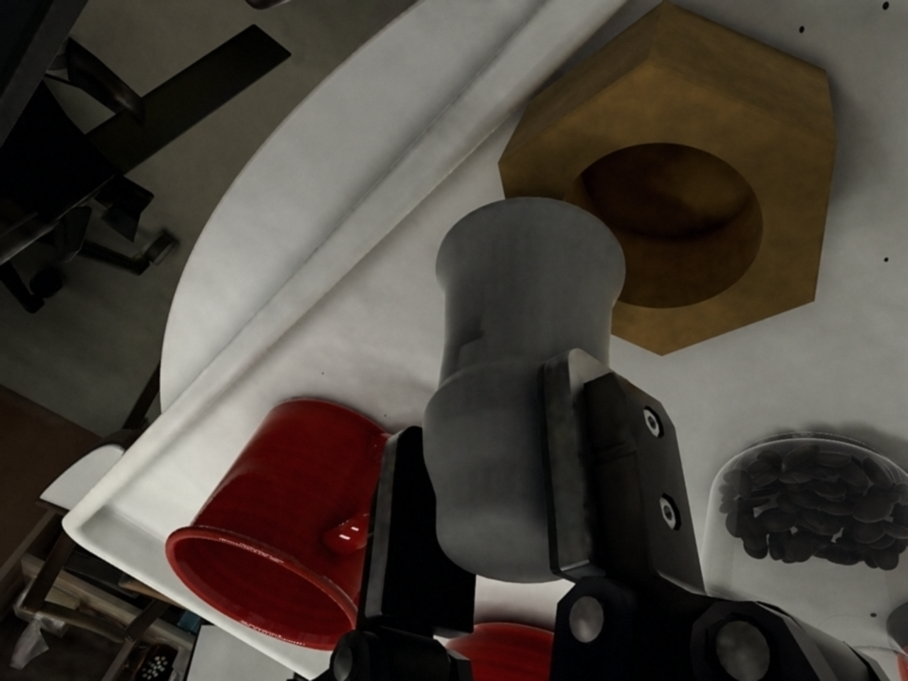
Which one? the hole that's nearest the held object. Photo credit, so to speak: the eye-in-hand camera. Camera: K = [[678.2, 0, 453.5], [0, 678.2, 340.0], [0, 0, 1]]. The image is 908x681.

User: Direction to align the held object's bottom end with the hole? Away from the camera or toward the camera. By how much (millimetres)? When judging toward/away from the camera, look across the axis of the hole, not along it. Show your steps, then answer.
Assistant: Leading end at (529, 269), hole at (655, 233)
Gap along the axis ≈ 14.7 mm
Pushed straight in, it lands at (542, 234)
Its miss has a component of 28.5 px away from the camera
Scale that way ≈ 3.4 px/mm
Offset = 28.5 / 3.4 = 8.4 mm
=> 8.4 mm toward

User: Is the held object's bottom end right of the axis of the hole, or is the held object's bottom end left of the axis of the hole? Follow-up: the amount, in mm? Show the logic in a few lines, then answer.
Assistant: Leading end at (529, 269), hole at (655, 233)
Gap along the axis ≈ 14.7 mm
Pushed straight in, it lands at (542, 234)
Its miss has a component of 108.6 px left
Scale that way ≈ 4.14 px/mm
Offset = 108.6 / 4.14 = 26.2 mm
=> 26.2 mm left

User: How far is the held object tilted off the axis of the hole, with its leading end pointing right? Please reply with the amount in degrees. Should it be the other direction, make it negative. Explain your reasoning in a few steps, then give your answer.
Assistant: Leading end at (529, 269)
50 mm back along its center line: (520, 452)
If it were straight, that would be at (468, 431)
The difference has a component of 55.5 px right
At about 5.3 px/mm, that's 55.5 / 5.3 = 10.5 mm
Its rear end leans asin(10.5 / 50) = 12° that way, so its leading end points left
=> -12

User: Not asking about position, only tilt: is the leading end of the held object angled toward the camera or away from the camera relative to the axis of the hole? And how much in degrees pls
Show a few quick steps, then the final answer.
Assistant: If it were straight, the held object would be seen about 40° from end-on
It's seen about 44° from end-on
Its rear end leans 44 - 40 = 4° away from the camera, so its leading end points toward the camera
=> 4 degrees toward

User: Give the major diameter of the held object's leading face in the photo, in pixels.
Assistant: 188

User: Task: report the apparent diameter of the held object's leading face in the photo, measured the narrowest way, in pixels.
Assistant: 136

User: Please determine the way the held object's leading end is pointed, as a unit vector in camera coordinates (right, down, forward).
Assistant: [0.10, -0.76, 0.64]

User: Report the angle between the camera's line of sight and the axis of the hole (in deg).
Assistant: 35

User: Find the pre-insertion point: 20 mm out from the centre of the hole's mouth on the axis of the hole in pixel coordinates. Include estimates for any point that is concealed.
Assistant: (646, 285)

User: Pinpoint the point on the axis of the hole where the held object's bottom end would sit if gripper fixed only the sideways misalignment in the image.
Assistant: (648, 270)
